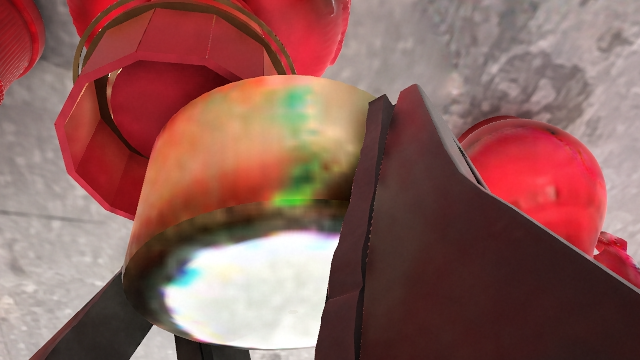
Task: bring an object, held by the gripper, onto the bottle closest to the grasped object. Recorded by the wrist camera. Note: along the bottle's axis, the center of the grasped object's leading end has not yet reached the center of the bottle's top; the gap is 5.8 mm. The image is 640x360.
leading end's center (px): [287, 177]
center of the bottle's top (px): [177, 156]
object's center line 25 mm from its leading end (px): [294, 313]
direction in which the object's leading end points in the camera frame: [-0.09, -0.77, 0.63]
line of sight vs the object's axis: 50°
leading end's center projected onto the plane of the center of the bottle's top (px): [285, 157]
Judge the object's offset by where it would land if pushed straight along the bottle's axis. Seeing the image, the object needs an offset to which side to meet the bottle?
The left
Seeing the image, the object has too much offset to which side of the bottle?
The right
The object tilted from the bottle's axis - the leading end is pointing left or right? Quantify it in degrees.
left, 1°
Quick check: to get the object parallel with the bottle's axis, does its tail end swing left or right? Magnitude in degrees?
left, 1°
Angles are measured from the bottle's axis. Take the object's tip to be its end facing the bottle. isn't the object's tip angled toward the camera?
yes
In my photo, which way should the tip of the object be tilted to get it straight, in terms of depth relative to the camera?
Away from the camera
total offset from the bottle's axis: 19 mm
